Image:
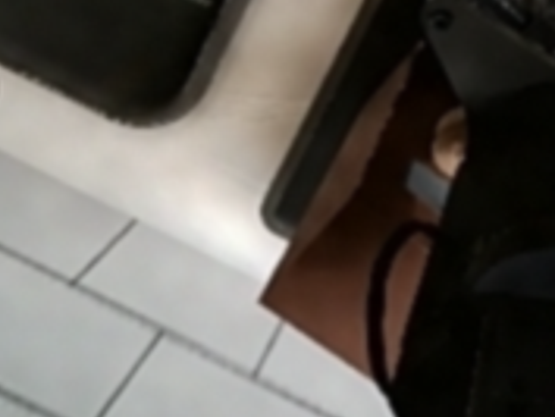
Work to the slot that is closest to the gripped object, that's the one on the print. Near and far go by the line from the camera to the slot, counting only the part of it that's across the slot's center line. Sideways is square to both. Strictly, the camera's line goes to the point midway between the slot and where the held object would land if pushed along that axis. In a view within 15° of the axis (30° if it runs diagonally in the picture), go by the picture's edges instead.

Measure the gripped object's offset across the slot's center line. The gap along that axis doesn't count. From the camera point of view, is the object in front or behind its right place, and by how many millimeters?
Behind, 8.9 mm

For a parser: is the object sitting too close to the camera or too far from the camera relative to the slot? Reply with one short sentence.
It is too far from the camera.

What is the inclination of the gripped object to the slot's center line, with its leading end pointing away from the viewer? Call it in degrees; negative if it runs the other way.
-5

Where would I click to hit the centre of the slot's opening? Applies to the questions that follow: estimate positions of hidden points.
(439, 194)

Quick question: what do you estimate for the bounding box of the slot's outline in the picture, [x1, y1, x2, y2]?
[405, 160, 469, 230]

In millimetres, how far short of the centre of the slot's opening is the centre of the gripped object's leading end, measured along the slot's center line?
1.8 mm

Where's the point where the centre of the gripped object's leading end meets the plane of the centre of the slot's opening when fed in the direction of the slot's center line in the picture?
(440, 167)
